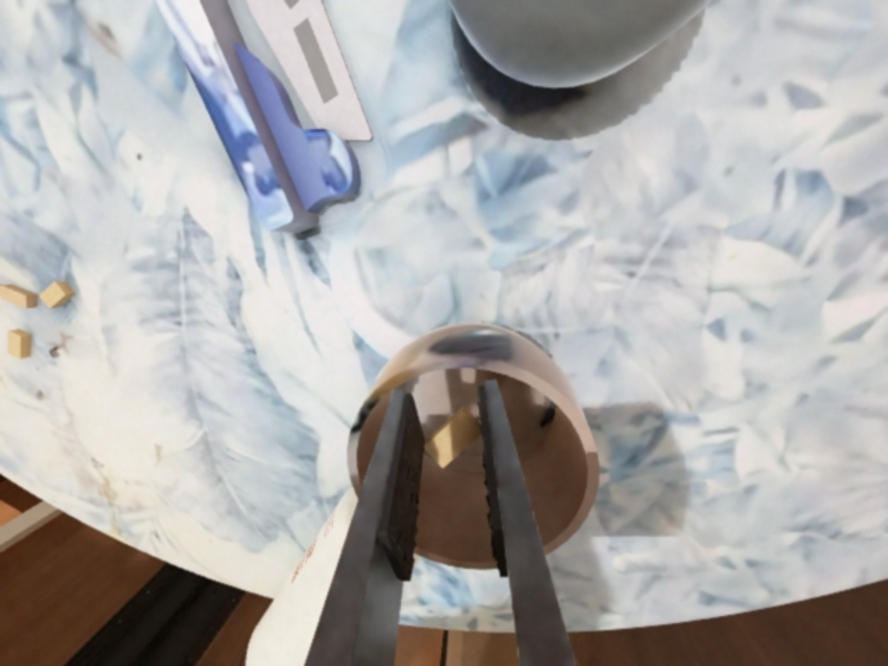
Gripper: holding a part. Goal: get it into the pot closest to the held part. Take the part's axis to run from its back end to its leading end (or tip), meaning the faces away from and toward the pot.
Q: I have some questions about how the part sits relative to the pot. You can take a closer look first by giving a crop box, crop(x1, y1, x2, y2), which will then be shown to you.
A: crop(230, 100, 780, 650)
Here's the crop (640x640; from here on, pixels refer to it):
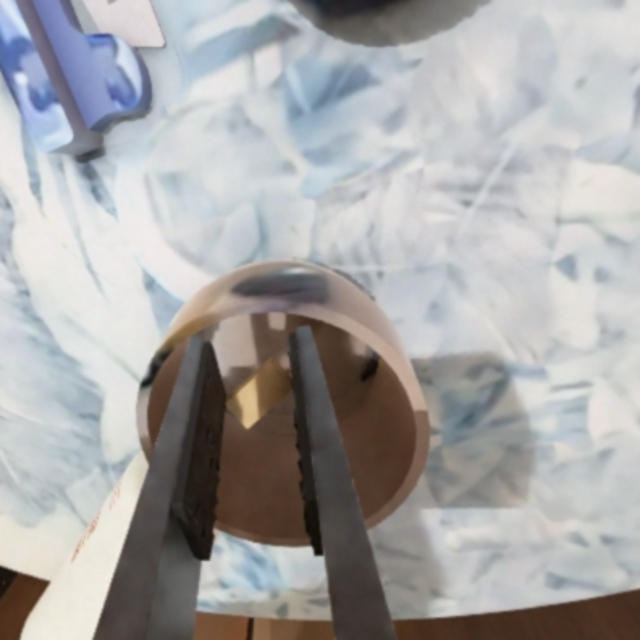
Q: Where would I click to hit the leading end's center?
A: (260, 388)
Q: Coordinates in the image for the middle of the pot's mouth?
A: (275, 436)
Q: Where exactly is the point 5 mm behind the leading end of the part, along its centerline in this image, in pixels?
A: (259, 395)
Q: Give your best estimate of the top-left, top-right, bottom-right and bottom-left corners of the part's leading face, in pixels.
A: (226, 397), (271, 355), (294, 379), (248, 420)
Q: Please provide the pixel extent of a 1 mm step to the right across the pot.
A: 3.0
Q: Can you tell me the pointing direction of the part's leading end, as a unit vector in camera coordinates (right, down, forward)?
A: [0.10, -0.08, 0.99]
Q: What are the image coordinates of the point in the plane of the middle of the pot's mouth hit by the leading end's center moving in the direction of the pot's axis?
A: (261, 380)
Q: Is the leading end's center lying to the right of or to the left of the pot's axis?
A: Left
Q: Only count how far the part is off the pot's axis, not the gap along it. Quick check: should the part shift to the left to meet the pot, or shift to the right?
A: It should shift to the right.
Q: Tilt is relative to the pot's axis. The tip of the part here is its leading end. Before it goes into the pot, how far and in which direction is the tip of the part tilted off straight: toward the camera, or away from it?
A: 11° away from the camera
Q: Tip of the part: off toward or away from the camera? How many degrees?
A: Away, 11°
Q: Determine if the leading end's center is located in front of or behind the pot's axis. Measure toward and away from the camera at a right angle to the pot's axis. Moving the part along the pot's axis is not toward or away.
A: In front
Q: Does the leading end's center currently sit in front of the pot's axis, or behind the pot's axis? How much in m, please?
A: In front, 0.0207 m
